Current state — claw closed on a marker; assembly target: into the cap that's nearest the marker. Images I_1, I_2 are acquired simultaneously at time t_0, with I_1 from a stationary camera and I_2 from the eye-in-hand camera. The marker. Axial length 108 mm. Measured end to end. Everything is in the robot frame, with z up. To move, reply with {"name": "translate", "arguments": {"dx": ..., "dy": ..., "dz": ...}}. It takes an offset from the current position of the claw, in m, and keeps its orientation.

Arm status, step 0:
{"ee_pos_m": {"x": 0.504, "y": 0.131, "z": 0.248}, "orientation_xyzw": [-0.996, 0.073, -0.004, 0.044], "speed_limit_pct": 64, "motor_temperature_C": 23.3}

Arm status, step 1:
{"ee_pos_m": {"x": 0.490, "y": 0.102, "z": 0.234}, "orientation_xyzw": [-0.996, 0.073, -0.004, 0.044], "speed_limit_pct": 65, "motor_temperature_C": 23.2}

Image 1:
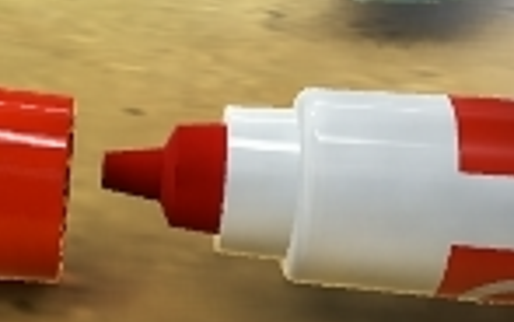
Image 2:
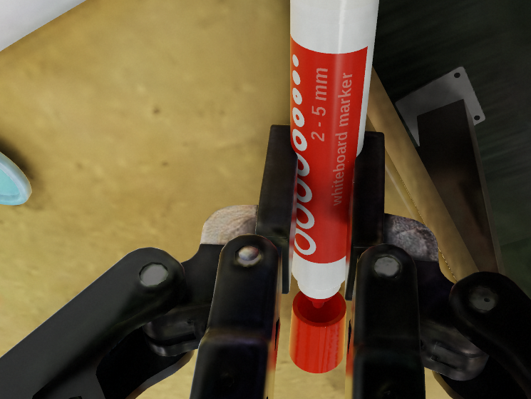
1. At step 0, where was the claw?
{"x": 0.504, "y": 0.131, "z": 0.248}
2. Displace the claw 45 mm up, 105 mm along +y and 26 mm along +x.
{"name": "translate", "arguments": {"dx": 0.026, "dy": 0.105, "dz": 0.045}}
